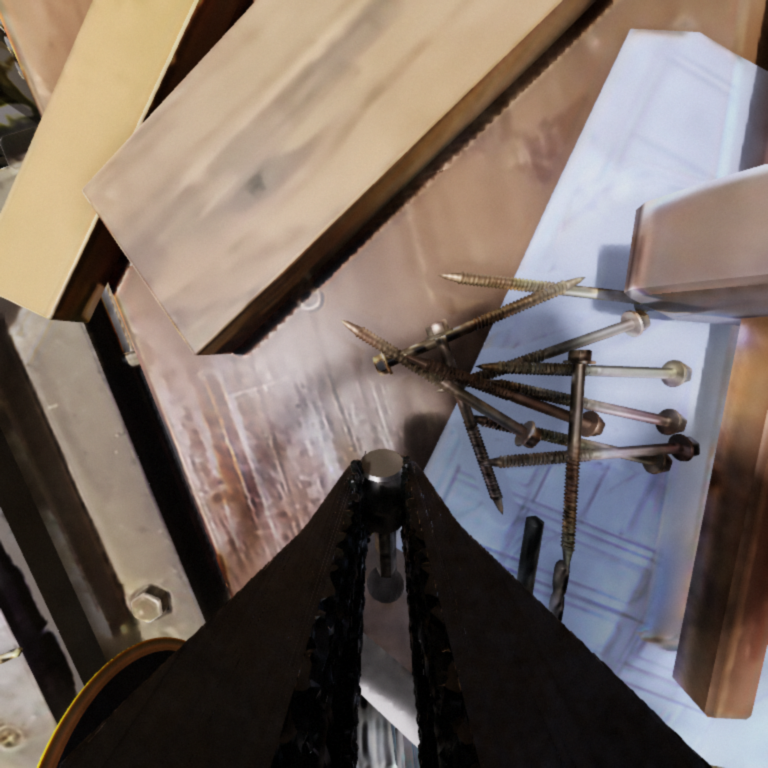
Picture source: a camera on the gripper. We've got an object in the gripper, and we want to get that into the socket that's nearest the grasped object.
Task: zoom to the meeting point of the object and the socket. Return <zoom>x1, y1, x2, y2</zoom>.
<zoom>250, 440, 460, 650</zoom>
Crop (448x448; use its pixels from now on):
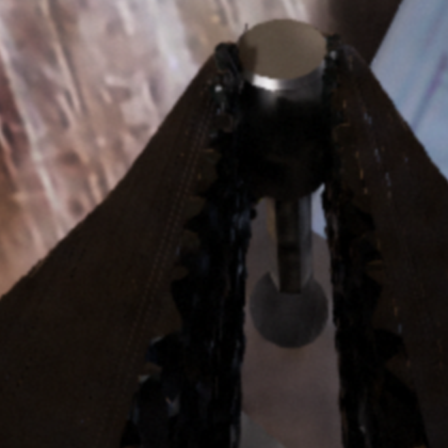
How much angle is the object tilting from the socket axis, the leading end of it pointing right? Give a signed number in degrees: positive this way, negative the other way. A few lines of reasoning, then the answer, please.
Leading end at (291, 278)
30 mm back along its center line: (286, 143)
If it were straight, that would be at (314, 145)
The difference has a component of 28.5 px left
At about 7.48 px/mm, that's 28.5 / 7.48 = 3.8 mm
Its rear end leans asin(3.8 / 30) = 7° that way, so its leading end points right
So: 7
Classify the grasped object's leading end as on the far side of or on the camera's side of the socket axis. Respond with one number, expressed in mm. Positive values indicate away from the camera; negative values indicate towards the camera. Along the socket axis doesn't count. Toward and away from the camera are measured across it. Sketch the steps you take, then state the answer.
Leading end at (291, 278), socket at (288, 306)
Gap along the axis ≈ 13.2 mm
Pushed straight in, it lands at (283, 326)
Its miss has a component of 21.0 px towards the camera
Scale that way ≈ 6.1 px/mm
Offset = 21.0 / 6.1 = 3.4 mm
So: -3.4
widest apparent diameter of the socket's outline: 83 px
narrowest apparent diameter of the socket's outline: 77 px
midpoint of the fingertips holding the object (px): (285, 76)
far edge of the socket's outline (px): (295, 268)
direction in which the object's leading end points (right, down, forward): [0.03, 0.87, 0.48]
